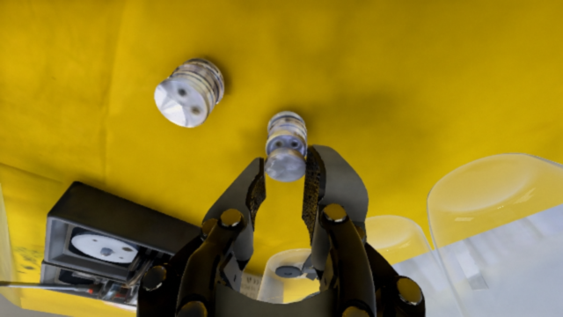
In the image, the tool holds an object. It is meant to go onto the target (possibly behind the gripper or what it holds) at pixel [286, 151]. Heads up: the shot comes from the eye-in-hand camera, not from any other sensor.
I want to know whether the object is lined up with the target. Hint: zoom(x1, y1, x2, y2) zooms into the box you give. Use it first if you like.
zoom(230, 100, 330, 200)
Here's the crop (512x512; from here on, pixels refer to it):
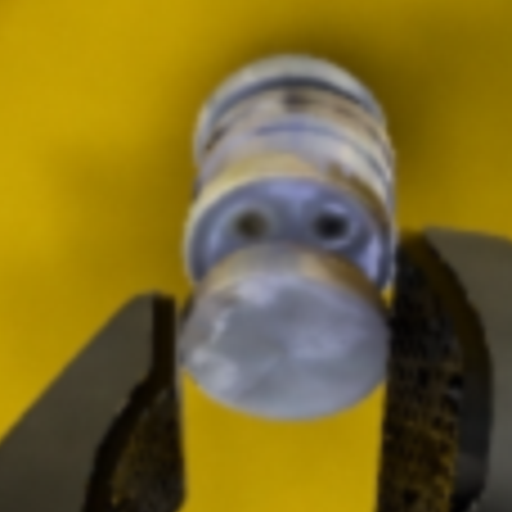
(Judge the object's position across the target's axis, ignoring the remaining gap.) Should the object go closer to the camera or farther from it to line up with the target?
Closer
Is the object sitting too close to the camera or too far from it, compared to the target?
Too far
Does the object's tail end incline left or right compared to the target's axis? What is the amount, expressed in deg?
1° left
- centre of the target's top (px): [290, 261]
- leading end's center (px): [288, 313]
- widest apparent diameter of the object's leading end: 191 px
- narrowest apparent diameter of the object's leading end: 137 px
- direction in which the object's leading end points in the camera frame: [0.05, -0.69, 0.72]
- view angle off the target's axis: 40°
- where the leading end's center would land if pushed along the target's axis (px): [288, 297]
